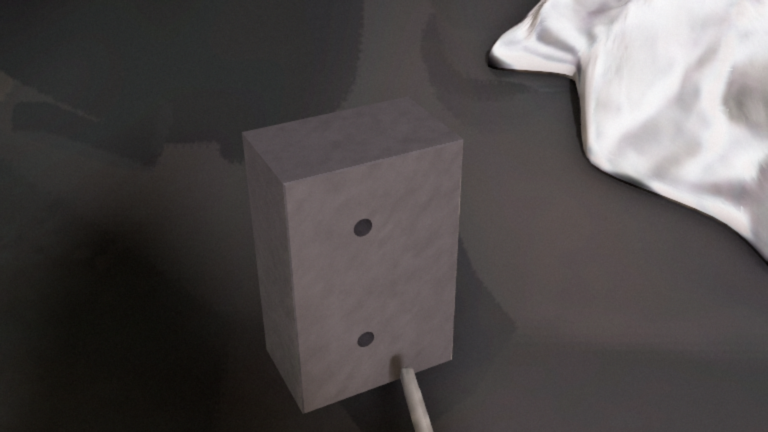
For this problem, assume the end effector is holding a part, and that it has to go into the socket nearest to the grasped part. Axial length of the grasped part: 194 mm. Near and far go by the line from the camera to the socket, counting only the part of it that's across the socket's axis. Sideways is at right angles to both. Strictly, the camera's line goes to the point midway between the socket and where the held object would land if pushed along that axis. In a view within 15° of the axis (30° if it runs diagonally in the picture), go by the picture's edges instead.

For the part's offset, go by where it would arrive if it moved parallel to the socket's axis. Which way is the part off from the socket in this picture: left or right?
right
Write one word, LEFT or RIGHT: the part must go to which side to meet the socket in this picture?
LEFT
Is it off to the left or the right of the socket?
right
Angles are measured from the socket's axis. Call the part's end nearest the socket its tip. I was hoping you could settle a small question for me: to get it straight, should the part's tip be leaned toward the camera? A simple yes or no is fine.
Yes
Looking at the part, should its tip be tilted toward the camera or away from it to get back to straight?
toward
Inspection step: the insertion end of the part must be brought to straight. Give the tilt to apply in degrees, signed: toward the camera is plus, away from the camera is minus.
8°
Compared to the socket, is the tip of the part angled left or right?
Right.
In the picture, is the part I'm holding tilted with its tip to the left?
No
